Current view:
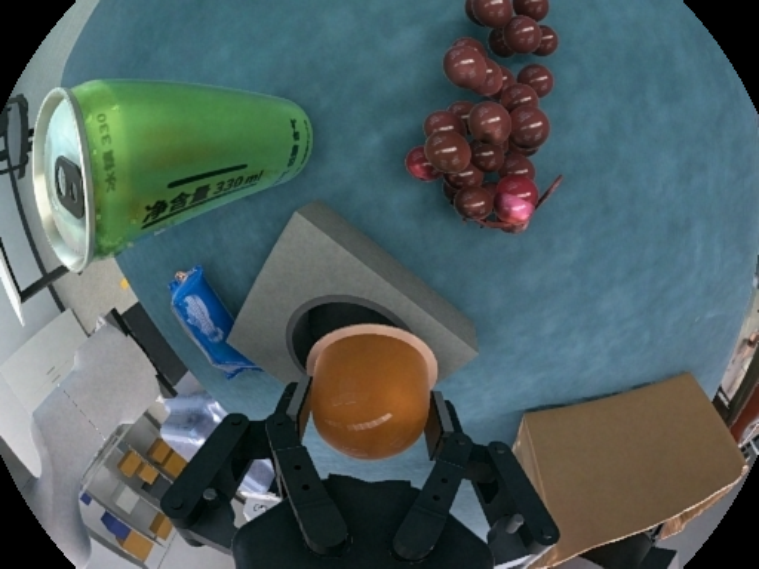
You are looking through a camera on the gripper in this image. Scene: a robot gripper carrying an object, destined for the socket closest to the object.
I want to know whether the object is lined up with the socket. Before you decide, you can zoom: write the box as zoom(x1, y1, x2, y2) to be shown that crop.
zoom(260, 200, 540, 480)
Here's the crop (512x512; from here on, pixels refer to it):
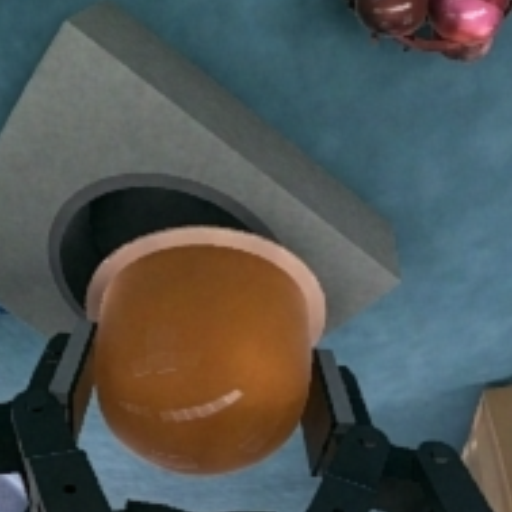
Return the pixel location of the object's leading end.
[205, 320]
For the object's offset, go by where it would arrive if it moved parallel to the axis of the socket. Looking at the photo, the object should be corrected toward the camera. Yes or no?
No
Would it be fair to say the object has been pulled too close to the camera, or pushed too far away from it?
pulled
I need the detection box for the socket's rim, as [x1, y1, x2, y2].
[60, 186, 279, 358]
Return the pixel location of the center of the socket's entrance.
[165, 284]
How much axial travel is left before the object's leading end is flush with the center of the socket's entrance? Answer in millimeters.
18.6 mm
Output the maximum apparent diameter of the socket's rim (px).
227 px
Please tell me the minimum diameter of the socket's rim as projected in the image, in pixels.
162 px
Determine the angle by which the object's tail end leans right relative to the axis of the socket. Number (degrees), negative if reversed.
9
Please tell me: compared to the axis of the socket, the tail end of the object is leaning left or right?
Right
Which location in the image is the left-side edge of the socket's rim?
[60, 247]
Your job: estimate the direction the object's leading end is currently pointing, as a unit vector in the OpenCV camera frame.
[0.02, -0.49, 0.87]
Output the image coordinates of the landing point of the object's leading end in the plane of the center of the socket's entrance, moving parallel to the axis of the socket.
[214, 284]
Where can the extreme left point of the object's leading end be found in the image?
[87, 294]
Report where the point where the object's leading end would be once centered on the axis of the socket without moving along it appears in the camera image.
[152, 319]
